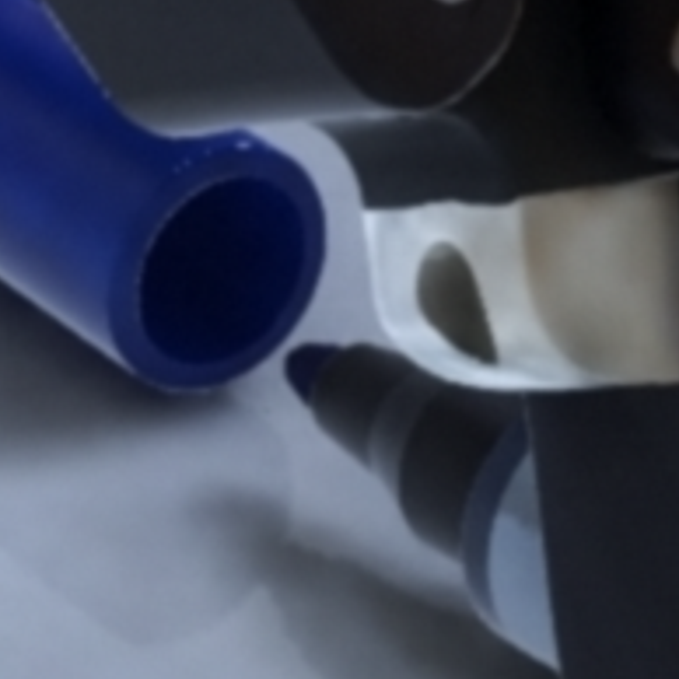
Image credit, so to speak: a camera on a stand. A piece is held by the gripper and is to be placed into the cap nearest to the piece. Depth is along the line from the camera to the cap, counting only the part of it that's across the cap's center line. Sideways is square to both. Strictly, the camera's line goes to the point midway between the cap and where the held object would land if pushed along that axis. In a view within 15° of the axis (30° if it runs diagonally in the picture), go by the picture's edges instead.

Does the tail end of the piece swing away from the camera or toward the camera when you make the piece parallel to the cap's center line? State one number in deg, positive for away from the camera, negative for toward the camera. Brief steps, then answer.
If it were straight, the piece would be seen about 44° from end-on
It's seen about 41° from end-on
Its tail end leans 44 - 41 = 3° toward the camera, so its leading end points away from the camera
=> 3

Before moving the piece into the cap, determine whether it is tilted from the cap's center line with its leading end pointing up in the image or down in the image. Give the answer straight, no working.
Down
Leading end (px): (291, 358)
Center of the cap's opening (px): (221, 270)
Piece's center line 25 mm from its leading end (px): (518, 481)
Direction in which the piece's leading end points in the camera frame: [-0.56, -0.32, 0.76]
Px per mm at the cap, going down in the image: 15.1
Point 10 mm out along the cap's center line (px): (308, 328)
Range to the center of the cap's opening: 55.0 cm
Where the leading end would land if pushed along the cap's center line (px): (211, 304)
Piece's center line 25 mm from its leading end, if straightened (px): (519, 511)
